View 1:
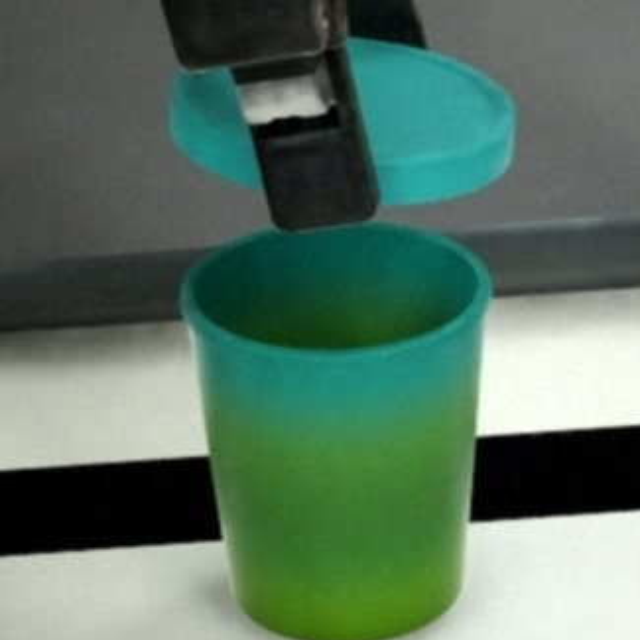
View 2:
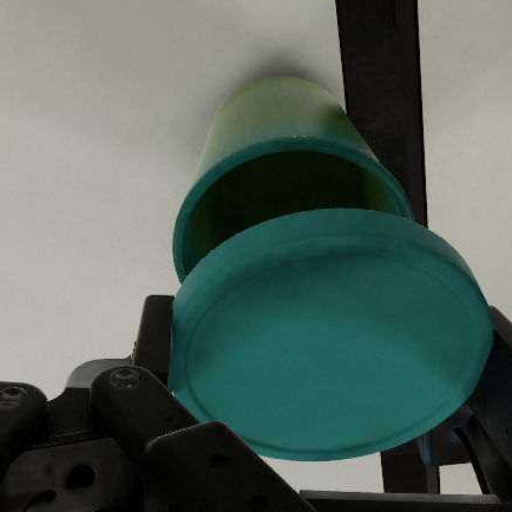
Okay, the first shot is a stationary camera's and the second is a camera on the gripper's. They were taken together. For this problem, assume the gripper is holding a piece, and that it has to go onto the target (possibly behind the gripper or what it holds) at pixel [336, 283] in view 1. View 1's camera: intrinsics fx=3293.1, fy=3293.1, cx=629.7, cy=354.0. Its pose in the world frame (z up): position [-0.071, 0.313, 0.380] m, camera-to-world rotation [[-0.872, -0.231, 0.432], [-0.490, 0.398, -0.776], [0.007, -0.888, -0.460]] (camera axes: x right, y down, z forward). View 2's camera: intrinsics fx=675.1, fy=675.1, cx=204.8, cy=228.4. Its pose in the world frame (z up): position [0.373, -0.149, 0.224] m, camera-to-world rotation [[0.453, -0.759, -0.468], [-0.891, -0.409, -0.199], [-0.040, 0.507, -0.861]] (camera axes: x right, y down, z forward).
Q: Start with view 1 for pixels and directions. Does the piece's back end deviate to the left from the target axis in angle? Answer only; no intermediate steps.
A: no

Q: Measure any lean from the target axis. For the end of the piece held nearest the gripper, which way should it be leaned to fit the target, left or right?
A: left

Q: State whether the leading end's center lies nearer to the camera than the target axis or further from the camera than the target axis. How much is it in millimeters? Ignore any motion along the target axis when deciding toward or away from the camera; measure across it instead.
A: 4.1 mm further
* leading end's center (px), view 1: (341, 138)
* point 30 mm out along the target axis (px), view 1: (331, 155)
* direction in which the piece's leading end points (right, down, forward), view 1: [-0.11, 0.90, 0.42]
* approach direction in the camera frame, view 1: [-0.01, 0.89, 0.46]
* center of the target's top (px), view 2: (293, 253)
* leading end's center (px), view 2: (321, 334)
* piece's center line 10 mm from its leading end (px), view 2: (328, 367)
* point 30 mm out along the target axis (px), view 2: (302, 322)
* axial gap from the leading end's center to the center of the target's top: 32.2 mm
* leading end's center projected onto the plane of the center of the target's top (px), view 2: (308, 259)
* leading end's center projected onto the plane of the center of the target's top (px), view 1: (346, 275)
